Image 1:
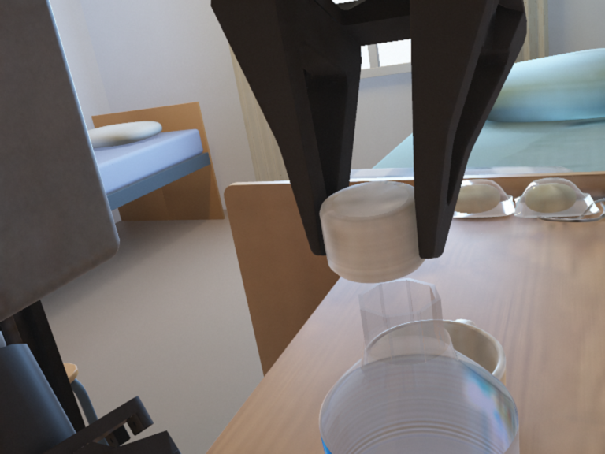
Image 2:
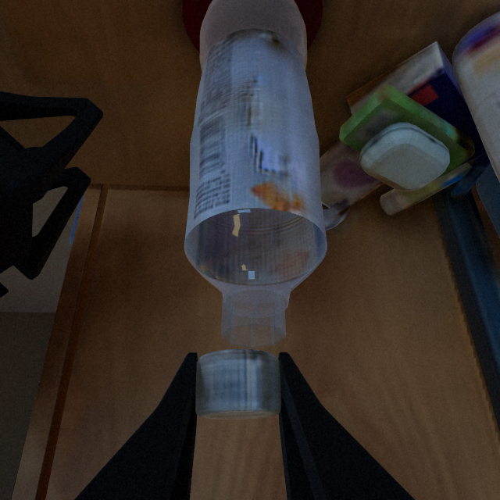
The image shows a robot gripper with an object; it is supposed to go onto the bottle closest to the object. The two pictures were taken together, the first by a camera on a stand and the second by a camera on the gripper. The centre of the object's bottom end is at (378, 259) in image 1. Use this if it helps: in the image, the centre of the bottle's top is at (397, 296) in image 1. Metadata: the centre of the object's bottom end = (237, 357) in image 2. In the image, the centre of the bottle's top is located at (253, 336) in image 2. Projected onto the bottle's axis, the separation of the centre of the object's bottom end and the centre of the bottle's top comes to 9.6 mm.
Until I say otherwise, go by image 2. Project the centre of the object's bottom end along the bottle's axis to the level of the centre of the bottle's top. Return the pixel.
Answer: (238, 331)
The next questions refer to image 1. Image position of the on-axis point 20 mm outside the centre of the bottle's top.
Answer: (389, 231)
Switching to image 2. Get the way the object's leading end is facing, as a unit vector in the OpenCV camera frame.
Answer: [-0.02, -0.90, 0.44]
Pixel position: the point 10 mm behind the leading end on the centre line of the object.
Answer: (238, 386)
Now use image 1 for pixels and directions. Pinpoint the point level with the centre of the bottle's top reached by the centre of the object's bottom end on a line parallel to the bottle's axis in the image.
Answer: (382, 288)
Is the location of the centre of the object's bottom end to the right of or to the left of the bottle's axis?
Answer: Left
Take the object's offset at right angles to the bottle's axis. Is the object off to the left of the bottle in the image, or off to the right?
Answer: It's off to the left.
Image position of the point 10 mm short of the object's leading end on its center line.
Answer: (373, 229)
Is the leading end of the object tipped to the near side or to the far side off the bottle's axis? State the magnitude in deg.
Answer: Far side, 7°
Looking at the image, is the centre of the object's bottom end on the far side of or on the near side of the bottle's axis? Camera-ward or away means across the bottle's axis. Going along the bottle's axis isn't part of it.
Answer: Far side
